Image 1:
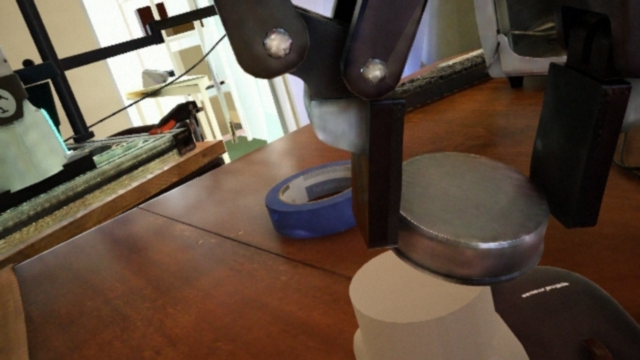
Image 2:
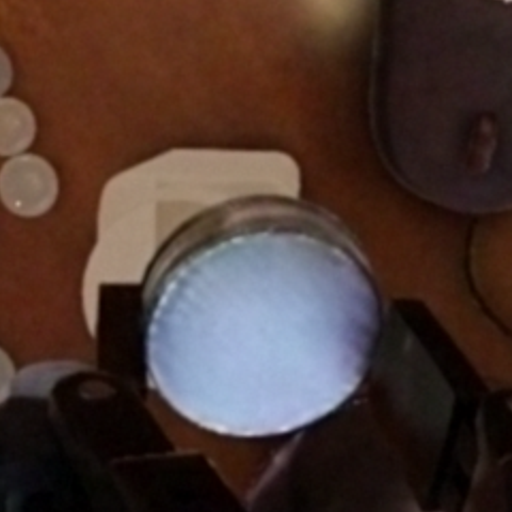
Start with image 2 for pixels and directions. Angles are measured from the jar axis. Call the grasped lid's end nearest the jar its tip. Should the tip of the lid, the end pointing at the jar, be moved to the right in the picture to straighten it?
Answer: Yes
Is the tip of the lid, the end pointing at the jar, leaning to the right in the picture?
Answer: No
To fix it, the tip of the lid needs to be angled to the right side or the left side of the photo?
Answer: It needs to be angled to the right side.
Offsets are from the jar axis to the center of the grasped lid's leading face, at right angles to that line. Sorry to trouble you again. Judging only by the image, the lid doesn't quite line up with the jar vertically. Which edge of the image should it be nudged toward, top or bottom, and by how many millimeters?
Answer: Bottom, 1.8 mm
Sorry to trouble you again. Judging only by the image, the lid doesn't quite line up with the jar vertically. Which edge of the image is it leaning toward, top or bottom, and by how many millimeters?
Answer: Top, 1.8 mm
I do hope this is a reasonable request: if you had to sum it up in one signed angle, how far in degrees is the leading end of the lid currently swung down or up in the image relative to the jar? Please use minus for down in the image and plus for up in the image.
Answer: +16°
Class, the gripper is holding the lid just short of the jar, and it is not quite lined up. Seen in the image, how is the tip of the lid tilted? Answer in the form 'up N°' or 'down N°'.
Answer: up 16°
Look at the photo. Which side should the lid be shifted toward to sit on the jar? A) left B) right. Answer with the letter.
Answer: A
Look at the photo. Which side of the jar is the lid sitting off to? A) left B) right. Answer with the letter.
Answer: B
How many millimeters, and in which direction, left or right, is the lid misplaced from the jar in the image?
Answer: 15.5 mm, right
